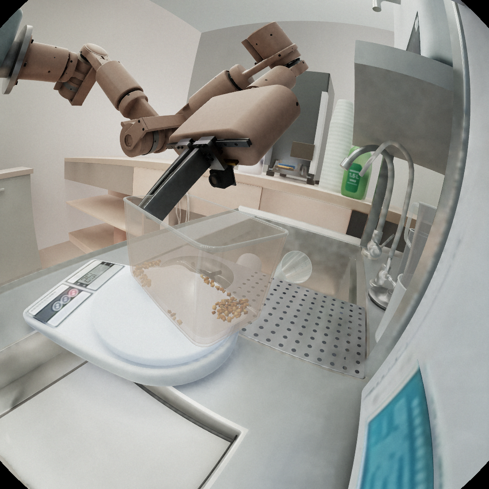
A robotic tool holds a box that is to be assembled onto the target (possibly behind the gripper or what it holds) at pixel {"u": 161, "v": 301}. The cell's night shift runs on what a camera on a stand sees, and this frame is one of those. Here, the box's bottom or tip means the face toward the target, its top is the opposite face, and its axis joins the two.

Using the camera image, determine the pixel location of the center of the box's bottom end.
(187, 293)
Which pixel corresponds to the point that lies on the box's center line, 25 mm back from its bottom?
(188, 271)
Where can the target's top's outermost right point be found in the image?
(232, 301)
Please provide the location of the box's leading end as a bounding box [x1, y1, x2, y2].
[128, 259, 263, 352]
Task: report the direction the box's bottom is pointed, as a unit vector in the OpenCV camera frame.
[-0.16, 0.92, 0.35]
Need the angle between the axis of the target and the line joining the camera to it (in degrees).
52.9 degrees
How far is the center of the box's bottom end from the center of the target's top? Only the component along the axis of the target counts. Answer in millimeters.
10 mm
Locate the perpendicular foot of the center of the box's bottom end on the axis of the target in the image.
(161, 292)
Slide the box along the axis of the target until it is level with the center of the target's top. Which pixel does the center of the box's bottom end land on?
(187, 302)
